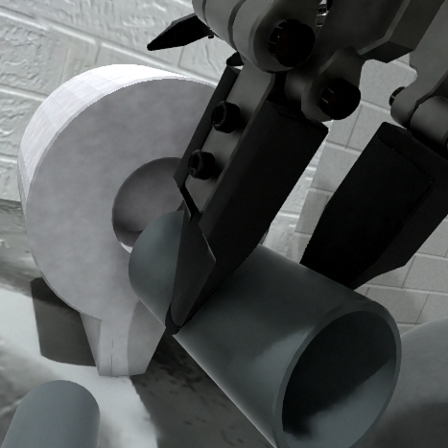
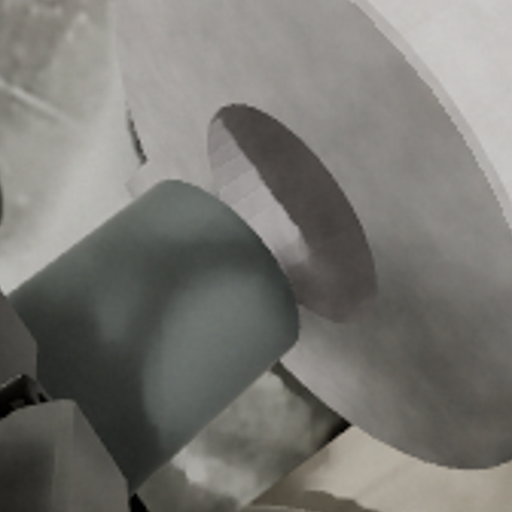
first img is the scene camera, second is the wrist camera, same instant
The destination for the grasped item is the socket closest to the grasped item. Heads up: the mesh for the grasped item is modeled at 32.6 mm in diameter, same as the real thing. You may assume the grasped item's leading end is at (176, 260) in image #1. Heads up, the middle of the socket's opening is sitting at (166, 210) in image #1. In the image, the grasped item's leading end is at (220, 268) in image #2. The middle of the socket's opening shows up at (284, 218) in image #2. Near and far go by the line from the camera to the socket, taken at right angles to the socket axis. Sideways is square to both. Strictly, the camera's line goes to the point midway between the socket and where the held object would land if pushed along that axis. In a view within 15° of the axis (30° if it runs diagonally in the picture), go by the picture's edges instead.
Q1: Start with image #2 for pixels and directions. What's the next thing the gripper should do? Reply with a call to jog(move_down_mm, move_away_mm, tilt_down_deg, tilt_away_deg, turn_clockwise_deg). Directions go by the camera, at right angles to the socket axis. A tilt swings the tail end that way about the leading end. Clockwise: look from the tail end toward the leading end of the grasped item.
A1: jog(-0.8, -14.4, -5, 6, 0)
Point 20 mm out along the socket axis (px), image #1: (191, 236)
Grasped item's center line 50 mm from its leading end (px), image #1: (279, 337)
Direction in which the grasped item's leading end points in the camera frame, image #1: [-0.47, -0.16, 0.87]
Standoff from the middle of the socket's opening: 7 mm
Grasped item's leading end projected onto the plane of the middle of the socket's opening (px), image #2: (255, 244)
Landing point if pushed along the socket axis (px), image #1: (168, 250)
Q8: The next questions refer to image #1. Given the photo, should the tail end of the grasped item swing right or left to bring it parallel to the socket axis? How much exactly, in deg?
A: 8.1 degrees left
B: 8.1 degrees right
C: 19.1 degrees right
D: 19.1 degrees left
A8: A
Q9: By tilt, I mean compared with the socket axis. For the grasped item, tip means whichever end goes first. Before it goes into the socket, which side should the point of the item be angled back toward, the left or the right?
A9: It should be angled back toward the right.
